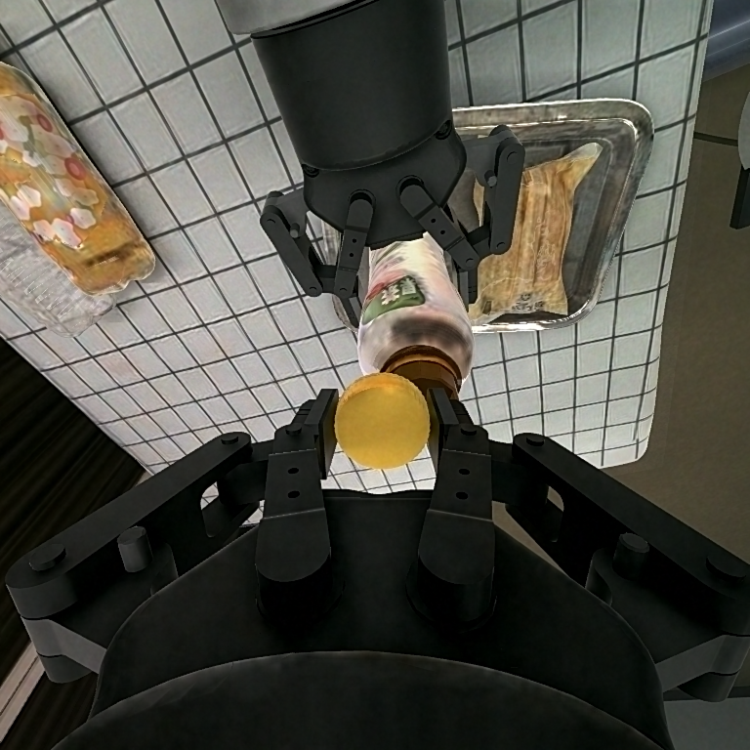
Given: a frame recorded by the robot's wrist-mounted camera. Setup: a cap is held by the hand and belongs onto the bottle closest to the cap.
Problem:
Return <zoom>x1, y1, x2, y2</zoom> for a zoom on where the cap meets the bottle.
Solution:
<zoom>250, 270, 520, 540</zoom>
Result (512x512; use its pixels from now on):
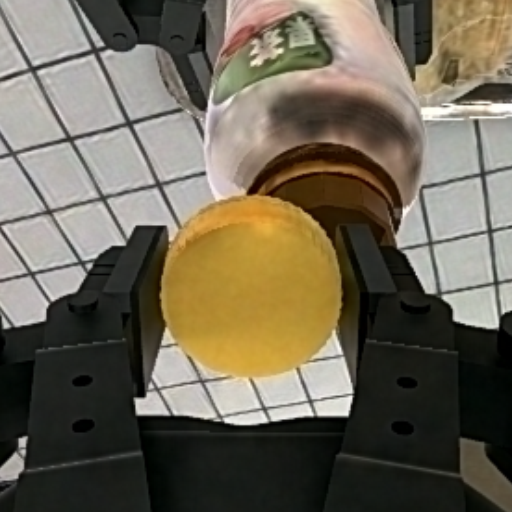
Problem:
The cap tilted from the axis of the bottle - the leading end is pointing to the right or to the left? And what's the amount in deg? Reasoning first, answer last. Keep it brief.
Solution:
Leading end at (251, 275)
10 mm back along its center line: (251, 296)
If it were straight, that would be at (250, 307)
The difference has a component of 1.2 px to the right
At about 4.62 px/mm, that's 1.2 / 4.62 = 0.3 mm
Its tail end leans asin(0.3 / 10) = 2° that way, so its leading end points to the left
Answer: 2 deg left
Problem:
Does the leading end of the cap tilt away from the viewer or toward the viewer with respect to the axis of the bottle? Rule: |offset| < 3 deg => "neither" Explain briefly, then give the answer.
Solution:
Leading end at (251, 275)
10 mm back along its center line: (251, 296)
If it were straight, that would be at (250, 307)
The difference has a component of 9.8 px toward the viewer
At about 3.27 px/mm, that's 9.8 / 3.27 = 3.0 mm
Its tail end leans asin(3.0 / 10) = 17° that way, so its leading end points away from the viewer
Answer: Away
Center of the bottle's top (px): (325, 257)
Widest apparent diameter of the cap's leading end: 174 px
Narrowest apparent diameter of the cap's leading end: 156 px
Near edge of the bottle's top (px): (325, 199)
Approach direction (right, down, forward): [0.03, -0.61, 0.80]
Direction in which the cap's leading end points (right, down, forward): [0.03, -0.34, 0.94]
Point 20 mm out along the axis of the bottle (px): (332, 320)
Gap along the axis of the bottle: 6.7 mm
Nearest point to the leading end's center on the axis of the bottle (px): (327, 276)
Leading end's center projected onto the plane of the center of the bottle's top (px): (251, 256)
